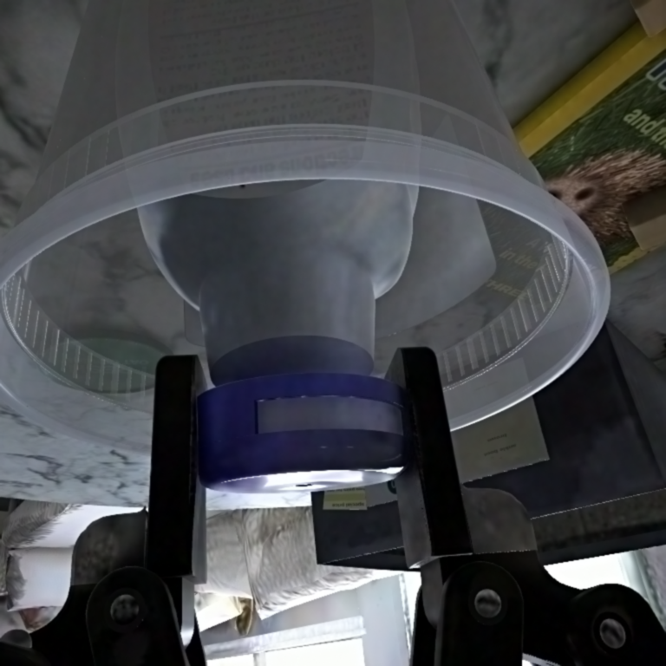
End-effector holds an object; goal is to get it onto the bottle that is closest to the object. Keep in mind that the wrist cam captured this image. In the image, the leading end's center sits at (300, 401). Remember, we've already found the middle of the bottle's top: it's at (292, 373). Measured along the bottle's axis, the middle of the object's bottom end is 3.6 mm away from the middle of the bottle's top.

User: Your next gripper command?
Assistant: Swing the object's tail end 9 degrees towards the camera, pivoting on its leading end. Shift the object 4.9 mm towards the camera. Then push it straight on.

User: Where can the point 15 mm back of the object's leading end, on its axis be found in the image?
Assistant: (303, 481)

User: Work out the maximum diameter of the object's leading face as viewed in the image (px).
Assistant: 213 px

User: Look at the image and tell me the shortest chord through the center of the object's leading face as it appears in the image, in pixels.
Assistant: 50 px

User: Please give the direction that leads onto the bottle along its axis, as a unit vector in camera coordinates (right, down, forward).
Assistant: [-0.10, -0.88, 0.47]

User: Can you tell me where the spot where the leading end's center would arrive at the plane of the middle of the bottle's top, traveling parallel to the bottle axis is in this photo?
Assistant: (298, 384)
